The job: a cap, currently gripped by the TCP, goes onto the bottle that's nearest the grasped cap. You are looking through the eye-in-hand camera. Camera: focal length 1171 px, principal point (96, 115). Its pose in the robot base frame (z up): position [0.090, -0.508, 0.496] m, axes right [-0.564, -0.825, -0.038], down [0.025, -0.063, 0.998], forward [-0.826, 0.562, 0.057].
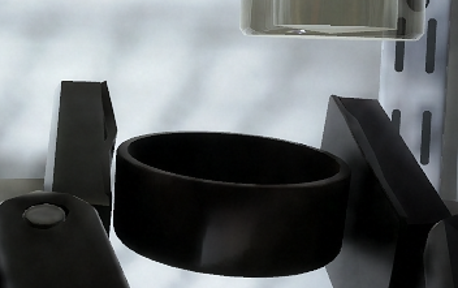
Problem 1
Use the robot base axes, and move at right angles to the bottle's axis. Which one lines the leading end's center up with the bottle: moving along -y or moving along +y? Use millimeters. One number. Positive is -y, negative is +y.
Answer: +6.6
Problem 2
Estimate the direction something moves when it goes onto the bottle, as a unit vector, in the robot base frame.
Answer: [0.00, 0.00, -1.00]
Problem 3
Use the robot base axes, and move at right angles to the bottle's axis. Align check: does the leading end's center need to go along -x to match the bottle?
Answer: Yes
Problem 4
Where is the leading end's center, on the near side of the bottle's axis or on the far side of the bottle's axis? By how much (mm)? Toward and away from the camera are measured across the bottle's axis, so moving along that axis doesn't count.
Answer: Hard to tell from this view: somewhere between 20.0 mm to the near side and 2.0 mm to the near side. I'd look again from closer, or from another side.
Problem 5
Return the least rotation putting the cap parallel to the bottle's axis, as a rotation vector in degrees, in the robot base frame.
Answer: [6, 6, 0]
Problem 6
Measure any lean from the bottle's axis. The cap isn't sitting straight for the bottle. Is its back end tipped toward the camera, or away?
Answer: Away
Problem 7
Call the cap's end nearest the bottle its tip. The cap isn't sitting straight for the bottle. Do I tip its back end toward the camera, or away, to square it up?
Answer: Toward
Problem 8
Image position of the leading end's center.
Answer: (232, 156)
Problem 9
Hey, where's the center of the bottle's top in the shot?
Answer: (329, 38)
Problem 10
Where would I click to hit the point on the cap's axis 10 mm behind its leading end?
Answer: (226, 230)
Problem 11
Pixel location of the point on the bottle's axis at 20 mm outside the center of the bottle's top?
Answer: (322, 185)
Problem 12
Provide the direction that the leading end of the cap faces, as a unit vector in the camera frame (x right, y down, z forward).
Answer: [0.06, -0.98, -0.20]
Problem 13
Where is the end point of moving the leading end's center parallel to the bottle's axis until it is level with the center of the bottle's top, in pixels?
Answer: (238, 33)
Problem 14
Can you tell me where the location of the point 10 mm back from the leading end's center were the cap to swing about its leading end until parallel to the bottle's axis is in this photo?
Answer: (229, 233)
